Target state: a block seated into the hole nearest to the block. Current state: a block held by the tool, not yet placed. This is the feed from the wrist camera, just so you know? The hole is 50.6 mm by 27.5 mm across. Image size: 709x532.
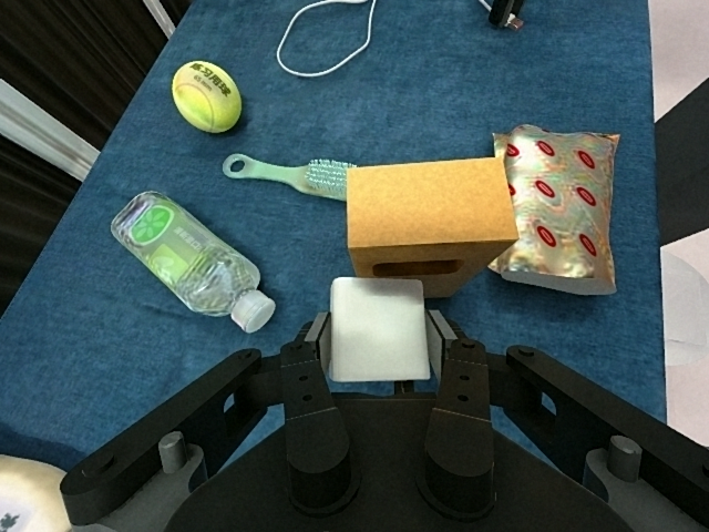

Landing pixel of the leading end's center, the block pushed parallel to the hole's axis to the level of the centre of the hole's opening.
(374, 270)

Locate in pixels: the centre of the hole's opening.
(416, 268)

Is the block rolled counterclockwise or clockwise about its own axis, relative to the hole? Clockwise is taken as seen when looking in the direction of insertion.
clockwise

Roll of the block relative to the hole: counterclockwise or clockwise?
clockwise

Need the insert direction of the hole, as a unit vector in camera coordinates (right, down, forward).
[-0.02, -0.95, 0.31]

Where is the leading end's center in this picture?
(375, 283)

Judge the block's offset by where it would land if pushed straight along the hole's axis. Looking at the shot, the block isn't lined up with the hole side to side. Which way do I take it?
Right

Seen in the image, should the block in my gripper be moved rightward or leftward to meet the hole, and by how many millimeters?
Rightward, 24.0 mm

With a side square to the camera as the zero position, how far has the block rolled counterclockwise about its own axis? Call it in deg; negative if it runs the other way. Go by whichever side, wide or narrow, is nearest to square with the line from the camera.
-14

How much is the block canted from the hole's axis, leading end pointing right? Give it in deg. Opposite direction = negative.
1

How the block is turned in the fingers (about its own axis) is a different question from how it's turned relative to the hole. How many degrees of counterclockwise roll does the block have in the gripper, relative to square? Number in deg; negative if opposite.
-14

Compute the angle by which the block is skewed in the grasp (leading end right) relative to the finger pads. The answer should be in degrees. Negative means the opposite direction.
0
